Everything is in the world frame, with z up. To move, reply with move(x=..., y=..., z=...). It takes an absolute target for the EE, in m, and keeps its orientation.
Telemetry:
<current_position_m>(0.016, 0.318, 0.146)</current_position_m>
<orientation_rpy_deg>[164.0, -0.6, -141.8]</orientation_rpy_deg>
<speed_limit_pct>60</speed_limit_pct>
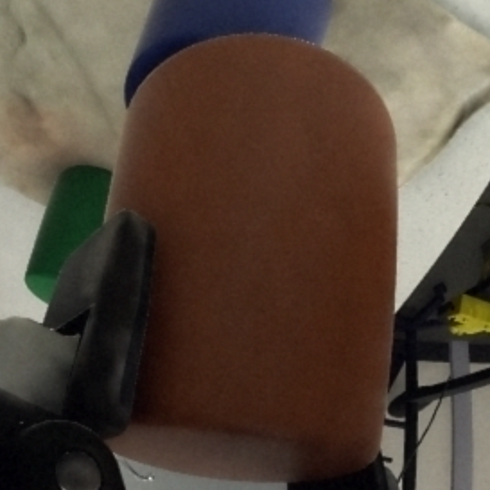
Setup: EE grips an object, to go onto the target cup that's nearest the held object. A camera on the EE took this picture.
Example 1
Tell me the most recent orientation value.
[164.0, -0.6, -141.8]
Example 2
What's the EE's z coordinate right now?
0.146 m
